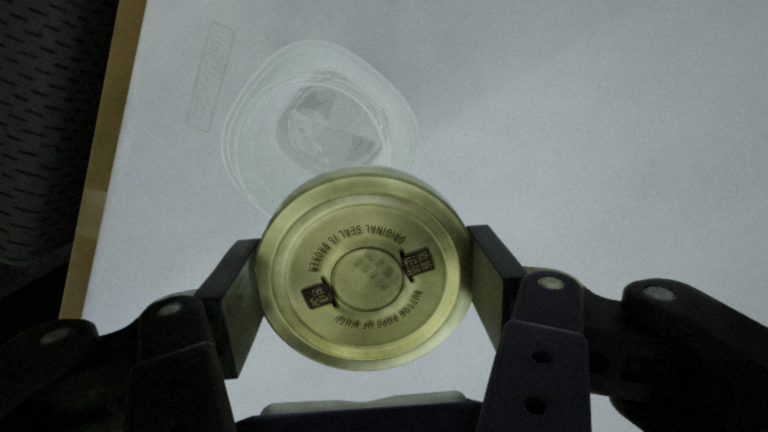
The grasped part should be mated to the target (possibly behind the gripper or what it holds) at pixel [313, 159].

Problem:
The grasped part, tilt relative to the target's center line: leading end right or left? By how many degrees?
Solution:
0°
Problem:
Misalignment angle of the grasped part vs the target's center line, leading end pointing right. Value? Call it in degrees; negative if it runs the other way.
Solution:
0
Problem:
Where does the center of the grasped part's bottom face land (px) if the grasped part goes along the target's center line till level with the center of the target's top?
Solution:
(365, 238)
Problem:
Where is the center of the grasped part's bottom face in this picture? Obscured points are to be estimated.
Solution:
(366, 265)
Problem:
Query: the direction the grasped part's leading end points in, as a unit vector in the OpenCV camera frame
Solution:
[-0.05, -0.35, 0.94]
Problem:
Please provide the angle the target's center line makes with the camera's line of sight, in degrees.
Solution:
10°
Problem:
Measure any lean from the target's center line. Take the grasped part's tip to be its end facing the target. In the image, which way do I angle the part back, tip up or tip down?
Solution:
Tip down
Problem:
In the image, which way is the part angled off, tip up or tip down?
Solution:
Tip up
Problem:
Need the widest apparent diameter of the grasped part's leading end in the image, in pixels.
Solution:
208 px
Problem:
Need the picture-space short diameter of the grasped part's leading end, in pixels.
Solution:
186 px
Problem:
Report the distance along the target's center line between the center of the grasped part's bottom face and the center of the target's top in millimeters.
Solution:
Unclear from nearly end-on: roughly 23 to 39 mm. A side view would help.
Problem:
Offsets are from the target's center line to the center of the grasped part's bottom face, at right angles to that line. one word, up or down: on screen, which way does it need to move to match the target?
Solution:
up
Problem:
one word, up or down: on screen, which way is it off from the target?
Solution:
down
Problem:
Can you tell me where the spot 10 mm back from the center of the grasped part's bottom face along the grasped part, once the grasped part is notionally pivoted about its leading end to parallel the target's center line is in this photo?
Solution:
(367, 279)
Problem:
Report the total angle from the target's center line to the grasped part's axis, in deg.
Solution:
4°
